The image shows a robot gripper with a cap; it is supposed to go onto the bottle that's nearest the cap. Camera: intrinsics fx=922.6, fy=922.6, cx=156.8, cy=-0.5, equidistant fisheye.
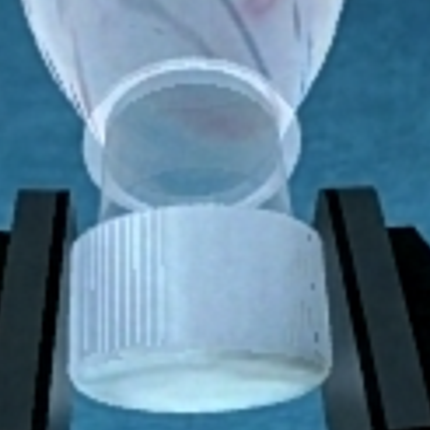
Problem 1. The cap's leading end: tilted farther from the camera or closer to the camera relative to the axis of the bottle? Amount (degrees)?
19° closer
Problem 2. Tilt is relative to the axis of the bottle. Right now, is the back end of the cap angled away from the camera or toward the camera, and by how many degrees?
Away from the camera, 19 degrees
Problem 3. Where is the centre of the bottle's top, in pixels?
(192, 152)
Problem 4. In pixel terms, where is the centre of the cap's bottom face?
(196, 255)
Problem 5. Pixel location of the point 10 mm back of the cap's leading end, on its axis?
(198, 327)
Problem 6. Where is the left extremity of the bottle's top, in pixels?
(82, 157)
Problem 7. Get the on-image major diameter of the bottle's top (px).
219
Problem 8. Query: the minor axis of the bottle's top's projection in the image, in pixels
158
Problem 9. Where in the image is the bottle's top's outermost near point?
(187, 65)
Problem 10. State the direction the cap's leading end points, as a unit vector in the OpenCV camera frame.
[-0.01, -0.79, 0.61]
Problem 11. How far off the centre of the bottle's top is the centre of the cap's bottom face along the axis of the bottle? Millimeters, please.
20 mm
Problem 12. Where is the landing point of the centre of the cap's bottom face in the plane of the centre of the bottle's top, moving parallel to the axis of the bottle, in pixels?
(191, 151)
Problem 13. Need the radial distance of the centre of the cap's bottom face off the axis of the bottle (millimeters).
0
